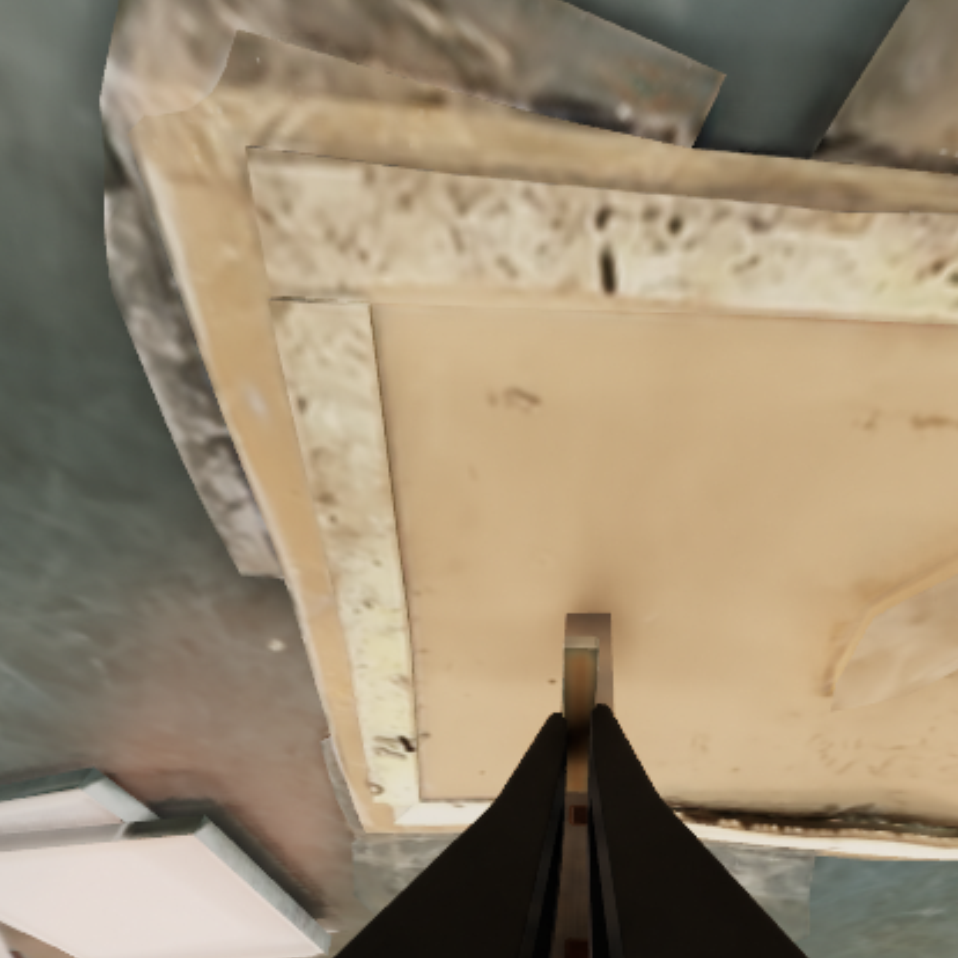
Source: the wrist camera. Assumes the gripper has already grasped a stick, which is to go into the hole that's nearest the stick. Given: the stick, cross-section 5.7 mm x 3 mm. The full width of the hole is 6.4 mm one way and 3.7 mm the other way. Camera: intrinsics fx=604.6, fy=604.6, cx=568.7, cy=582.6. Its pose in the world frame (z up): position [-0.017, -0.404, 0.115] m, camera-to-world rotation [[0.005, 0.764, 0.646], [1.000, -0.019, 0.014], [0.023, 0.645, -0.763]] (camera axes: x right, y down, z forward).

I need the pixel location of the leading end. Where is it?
(576, 786)

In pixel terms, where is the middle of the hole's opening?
(587, 815)

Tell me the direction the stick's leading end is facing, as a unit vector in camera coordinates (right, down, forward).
[-0.01, 0.75, 0.66]

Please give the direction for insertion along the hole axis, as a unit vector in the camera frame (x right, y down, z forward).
[0.00, 0.76, 0.65]

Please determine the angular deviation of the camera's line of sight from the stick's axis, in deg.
30.0

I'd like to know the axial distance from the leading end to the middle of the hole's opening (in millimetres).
2.7

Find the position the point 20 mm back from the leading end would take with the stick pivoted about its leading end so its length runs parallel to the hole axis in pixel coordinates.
(577, 727)

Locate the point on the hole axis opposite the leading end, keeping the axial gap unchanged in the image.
(587, 808)

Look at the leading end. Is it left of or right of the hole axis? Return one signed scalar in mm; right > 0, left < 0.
-2.3

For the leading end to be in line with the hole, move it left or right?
right

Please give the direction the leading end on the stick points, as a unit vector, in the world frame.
[1.00, -0.01, -0.02]

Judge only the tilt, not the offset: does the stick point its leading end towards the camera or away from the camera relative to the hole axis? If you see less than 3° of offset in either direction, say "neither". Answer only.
neither

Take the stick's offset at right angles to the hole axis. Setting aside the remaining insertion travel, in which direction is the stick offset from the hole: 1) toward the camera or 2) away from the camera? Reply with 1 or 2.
2

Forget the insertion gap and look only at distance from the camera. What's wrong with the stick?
Too far from the camera.

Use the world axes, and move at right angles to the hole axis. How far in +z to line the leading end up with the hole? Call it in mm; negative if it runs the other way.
4.8

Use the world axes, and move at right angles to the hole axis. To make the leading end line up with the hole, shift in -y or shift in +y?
+y

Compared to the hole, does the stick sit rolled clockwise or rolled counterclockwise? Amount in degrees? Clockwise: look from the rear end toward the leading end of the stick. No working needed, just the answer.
0.3° counterclockwise
